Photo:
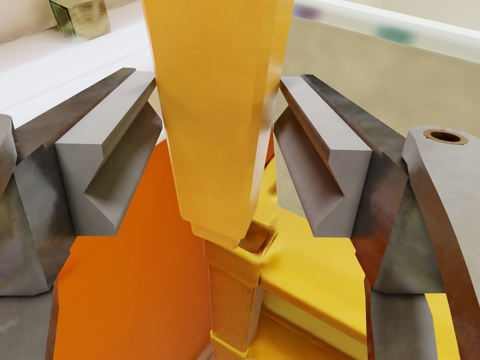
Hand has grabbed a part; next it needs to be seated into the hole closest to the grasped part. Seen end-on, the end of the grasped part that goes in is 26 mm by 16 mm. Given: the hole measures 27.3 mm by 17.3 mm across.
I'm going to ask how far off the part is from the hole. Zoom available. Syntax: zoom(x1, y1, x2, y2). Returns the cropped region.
zoom(100, 60, 330, 290)
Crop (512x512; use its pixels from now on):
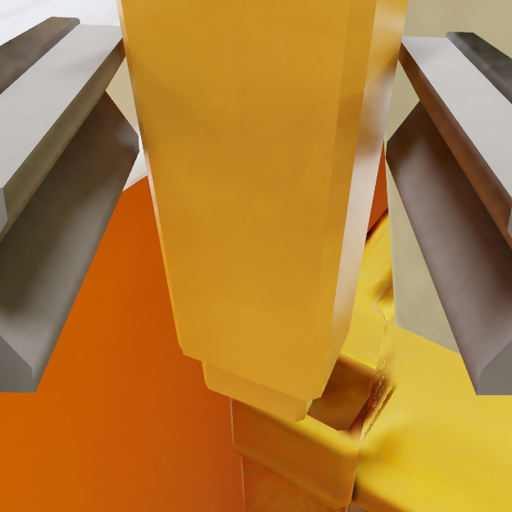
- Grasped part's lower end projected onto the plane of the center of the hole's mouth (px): (264, 384)
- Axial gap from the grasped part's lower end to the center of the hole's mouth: 0.003 m
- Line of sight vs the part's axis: 27 degrees
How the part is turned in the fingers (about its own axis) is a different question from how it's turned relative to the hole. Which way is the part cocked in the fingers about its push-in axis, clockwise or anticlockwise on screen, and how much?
clockwise, 23°
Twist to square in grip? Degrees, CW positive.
-23°
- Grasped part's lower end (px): (264, 377)
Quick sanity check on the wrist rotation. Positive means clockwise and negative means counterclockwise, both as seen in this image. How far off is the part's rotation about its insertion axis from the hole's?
-9°
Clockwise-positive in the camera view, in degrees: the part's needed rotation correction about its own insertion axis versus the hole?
9°
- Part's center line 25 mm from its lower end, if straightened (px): (264, 311)
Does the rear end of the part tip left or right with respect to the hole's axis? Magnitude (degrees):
1 degree right
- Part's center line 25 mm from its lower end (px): (264, 324)
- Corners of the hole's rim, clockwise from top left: (284, 337), (378, 383), (345, 435), (247, 384)
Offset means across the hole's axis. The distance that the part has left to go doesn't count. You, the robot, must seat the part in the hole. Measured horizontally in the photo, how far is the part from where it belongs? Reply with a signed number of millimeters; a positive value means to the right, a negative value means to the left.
-12 mm
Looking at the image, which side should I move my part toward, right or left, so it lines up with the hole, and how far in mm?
Right, 12 mm
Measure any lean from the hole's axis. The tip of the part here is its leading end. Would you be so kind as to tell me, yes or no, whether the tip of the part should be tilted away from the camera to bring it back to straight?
No
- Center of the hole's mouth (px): (313, 383)
